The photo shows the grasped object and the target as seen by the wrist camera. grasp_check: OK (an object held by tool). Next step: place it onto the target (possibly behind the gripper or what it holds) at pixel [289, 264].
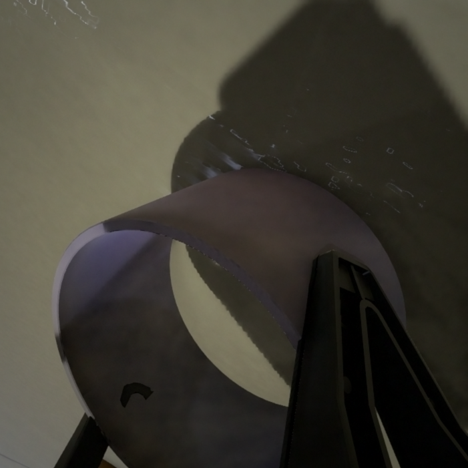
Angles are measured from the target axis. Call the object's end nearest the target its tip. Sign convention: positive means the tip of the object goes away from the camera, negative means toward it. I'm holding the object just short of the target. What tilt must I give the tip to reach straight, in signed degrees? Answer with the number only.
-13
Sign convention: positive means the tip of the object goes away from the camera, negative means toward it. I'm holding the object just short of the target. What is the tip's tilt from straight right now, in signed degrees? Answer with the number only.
13
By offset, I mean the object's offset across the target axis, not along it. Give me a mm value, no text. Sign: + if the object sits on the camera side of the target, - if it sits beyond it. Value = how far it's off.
-1.8
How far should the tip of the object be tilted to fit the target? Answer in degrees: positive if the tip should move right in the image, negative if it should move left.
-12°
